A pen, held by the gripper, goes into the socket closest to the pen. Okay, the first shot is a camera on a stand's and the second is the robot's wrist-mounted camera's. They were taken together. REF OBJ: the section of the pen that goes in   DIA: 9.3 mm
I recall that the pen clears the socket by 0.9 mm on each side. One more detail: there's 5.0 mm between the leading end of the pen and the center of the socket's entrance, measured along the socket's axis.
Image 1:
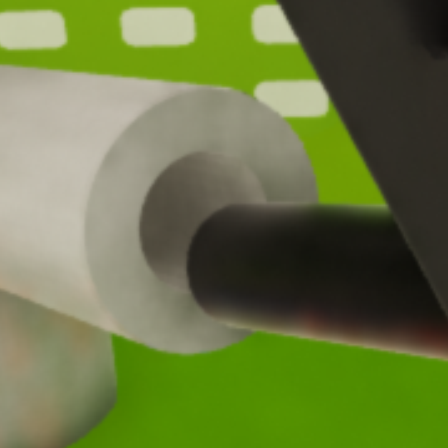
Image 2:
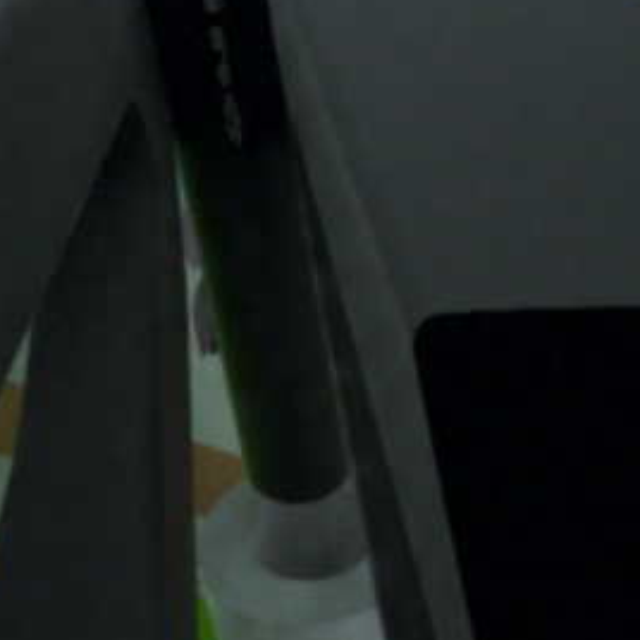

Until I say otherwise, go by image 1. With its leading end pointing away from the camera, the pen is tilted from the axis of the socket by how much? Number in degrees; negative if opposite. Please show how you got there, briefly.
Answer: If it were straight, the pen would be seen about 31° from end-on
It's seen about 28° from end-on
Its tail end leans 31 - 28 = 3° closer to the camera, so its leading end points farther from the camera
Final answer: 3

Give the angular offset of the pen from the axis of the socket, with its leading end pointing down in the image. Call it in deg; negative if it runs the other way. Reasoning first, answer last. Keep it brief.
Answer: Leading end at [237, 264]
20 mm back along its center line: [383, 276]
If it were straight, that would be at [389, 306]
The difference has a component of 26.8 px up in the image
At about 15.52 px/mm, that's 26.8 / 15.52 = 1.7 mm
Its tail end leans asin(1.7 / 20) = 5° that way, so its leading end points down in the image
Final answer: 5

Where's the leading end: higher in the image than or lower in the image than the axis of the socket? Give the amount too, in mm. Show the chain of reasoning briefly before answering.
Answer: Leading end at [237, 264], socket at [204, 223]
Gap along the axis ≈ 5.0 mm
Pushed straight in, it lands at [205, 255]
Its miss has a component of 30.7 px down in the image
Scale that way ≈ 13.05 px/mm
Offset = 30.7 / 13.05 = 2.4 mm
Final answer: lower, 2.4 mm

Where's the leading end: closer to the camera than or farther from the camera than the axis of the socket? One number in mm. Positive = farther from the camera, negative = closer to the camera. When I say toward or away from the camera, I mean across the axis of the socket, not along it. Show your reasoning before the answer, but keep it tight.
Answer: Image 1: leading end at [237, 264], socket at [204, 223]
Image 2: leading end at [300, 468], socket at [314, 532]
Let g be the gap along the axis, d the offset away from image 1's camera, and s the offset downward in image 1
s ≈ 2.4 mm
In image 1 it looks 3.2 mm out along the axis: 0.49 g + 0.87 d - 0.01 s = 3.2
In image 2 it looks 5.4 mm out along the axis: 0.73 g + 0.25 d + 0.63 s = 5.4
Solving: g = 5.0 mm, d = 0.9 mm
Final answer: 0.9
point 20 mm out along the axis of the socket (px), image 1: [346, 257]
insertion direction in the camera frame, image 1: [-0.32, -0.25, 0.91]
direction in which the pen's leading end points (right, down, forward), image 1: [-0.29, -0.15, 0.94]
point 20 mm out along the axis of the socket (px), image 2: [274, 340]
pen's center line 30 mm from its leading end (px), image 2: [246, 170]
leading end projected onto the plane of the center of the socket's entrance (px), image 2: [310, 512]
